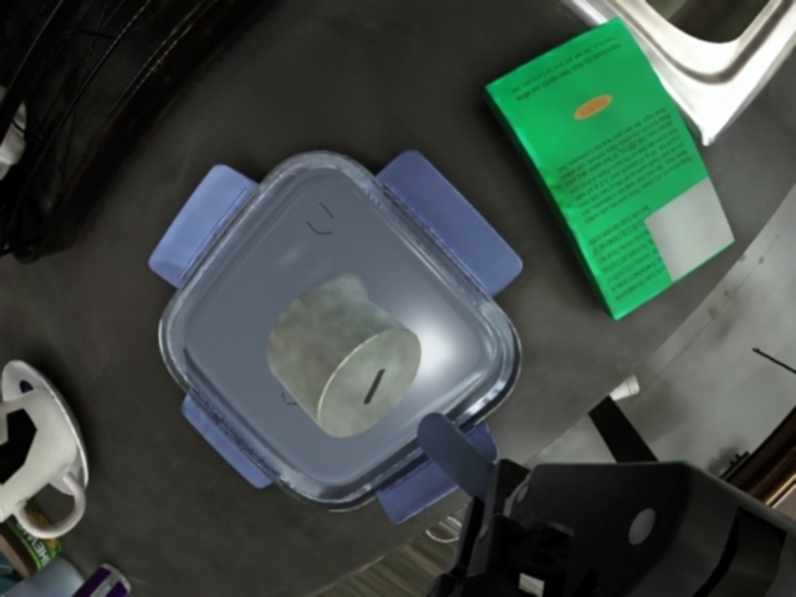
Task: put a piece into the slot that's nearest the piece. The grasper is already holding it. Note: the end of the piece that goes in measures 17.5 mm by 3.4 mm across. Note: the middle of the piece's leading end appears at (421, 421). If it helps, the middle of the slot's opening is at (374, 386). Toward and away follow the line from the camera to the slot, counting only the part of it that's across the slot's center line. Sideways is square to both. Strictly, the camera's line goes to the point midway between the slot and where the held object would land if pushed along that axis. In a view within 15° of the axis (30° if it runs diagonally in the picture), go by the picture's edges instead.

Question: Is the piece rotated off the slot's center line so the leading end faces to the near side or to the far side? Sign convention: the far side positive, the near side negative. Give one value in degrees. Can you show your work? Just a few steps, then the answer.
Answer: If it were straight, the piece would be seen about 68° from end-on
It's seen about 63° from end-on
Its rear end leans 68 - 63 = 5° to the near side, so its leading end points to the far side
Answer: 5
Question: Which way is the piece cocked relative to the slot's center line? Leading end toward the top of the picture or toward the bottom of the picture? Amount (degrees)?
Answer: 3° up
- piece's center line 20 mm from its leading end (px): (456, 454)
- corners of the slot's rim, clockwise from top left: (379, 369), (386, 368), (369, 403), (362, 404)
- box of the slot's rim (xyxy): [362, 368, 386, 404]
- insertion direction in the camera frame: [-0.67, -0.46, 0.58]
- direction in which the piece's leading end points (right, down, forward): [-0.61, -0.45, 0.65]
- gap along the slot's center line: 25.2 mm
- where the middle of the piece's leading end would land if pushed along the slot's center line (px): (379, 385)
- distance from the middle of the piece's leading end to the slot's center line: 3.3 mm
